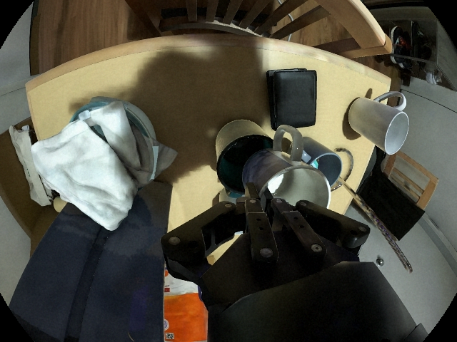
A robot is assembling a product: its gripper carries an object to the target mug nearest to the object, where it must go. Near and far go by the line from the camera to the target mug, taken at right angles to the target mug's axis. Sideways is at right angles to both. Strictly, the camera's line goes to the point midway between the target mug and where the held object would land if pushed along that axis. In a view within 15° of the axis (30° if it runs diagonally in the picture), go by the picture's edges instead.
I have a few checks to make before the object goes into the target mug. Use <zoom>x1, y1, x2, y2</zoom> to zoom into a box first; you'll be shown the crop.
<zoom>140, 120, 330, 310</zoom>
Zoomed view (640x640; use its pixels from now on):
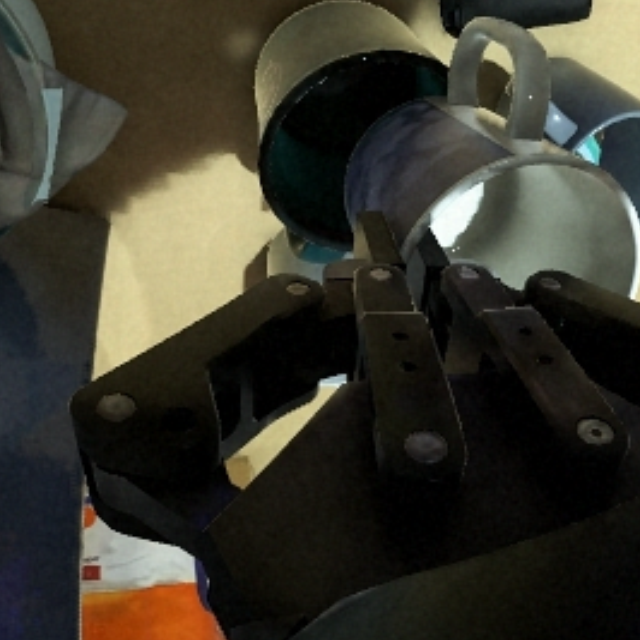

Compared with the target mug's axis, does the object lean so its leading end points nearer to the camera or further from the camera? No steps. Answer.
further

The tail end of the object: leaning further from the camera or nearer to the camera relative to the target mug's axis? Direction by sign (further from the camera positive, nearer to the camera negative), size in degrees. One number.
-15.3
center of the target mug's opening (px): [378, 163]
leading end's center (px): [434, 186]
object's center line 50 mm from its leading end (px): [475, 232]
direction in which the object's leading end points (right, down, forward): [-0.07, -0.29, 0.96]
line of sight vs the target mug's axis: 34.8 degrees
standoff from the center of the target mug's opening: 22 mm
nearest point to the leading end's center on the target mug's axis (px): [391, 192]
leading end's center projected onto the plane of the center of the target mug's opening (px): [418, 158]
